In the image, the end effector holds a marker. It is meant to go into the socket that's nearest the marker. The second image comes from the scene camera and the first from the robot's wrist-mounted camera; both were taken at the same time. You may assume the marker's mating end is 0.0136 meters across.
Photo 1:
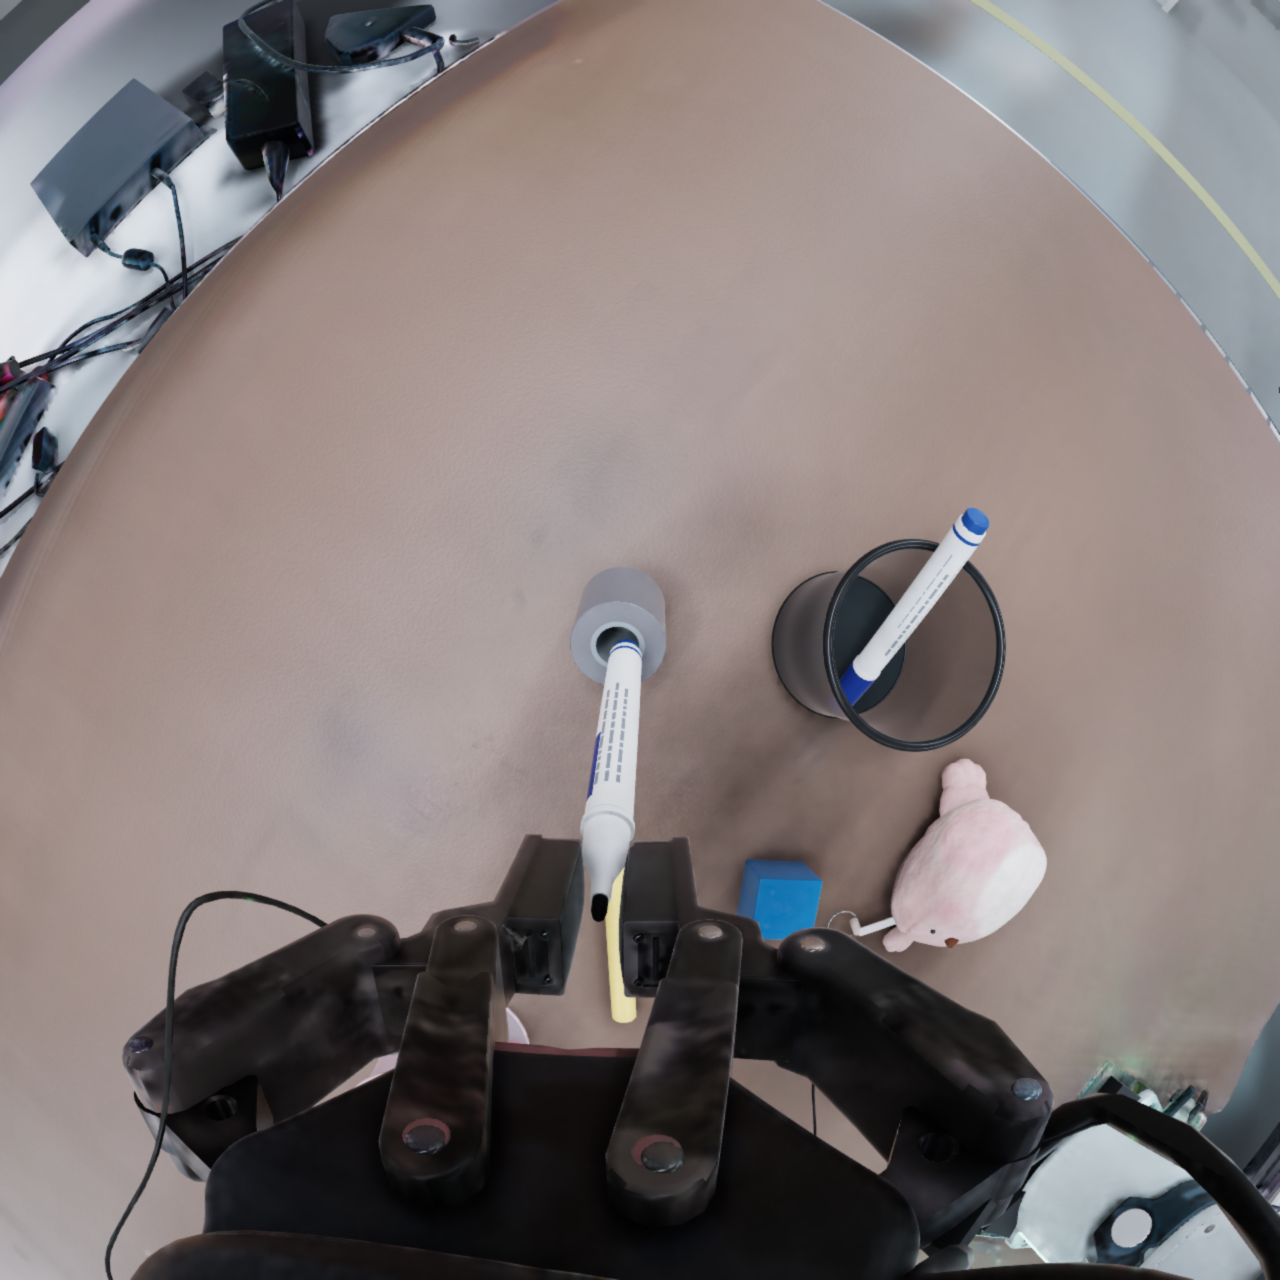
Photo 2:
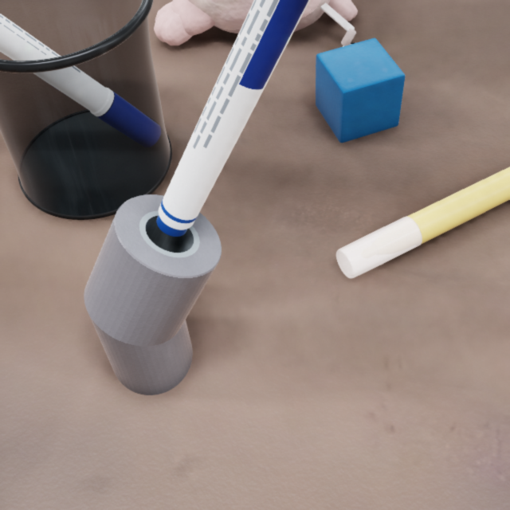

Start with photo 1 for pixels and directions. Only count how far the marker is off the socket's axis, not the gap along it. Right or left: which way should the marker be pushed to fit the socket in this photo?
It should be pushed to the left.
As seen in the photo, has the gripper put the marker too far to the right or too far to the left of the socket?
It has put it too far to the right.
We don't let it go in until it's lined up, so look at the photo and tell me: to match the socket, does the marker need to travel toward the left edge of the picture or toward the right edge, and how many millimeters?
Toward the left edge, 4 mm
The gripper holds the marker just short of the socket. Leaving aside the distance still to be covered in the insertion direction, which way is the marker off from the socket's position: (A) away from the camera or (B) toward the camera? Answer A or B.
A
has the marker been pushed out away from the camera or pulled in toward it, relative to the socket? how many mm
pushed out away from the camera, 2 mm
